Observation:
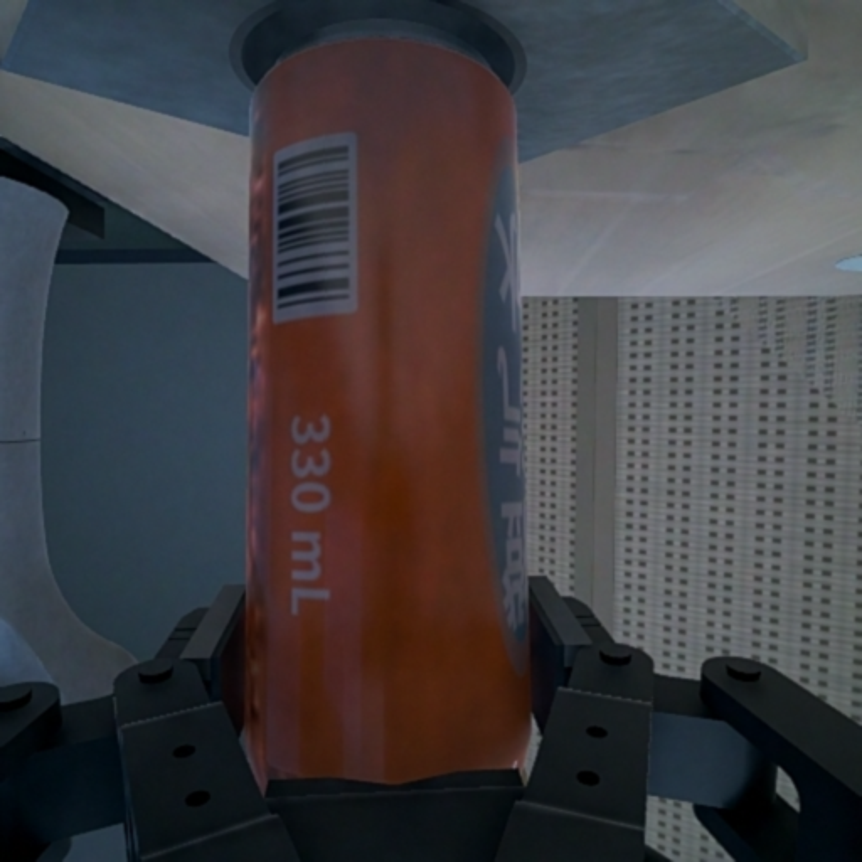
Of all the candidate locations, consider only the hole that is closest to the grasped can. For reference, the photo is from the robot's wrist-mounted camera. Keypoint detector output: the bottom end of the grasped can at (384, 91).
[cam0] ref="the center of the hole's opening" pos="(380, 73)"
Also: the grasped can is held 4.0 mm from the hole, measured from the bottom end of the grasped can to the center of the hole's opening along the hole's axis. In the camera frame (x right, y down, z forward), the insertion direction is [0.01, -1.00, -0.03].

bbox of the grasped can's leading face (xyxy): [268, 15, 496, 147]
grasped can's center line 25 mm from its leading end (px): (385, 203)
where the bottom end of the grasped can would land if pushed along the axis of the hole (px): (384, 73)
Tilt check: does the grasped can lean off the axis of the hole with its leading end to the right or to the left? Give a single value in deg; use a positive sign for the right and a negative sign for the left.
-1
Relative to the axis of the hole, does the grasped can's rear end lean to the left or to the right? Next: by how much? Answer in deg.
right, 1 deg
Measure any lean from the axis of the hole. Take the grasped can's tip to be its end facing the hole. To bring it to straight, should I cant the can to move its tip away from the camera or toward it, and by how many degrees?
Tip toward the camera, 7°
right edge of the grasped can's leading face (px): (495, 95)
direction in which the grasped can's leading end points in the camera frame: [-0.01, -1.00, 0.08]
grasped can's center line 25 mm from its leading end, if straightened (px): (383, 208)
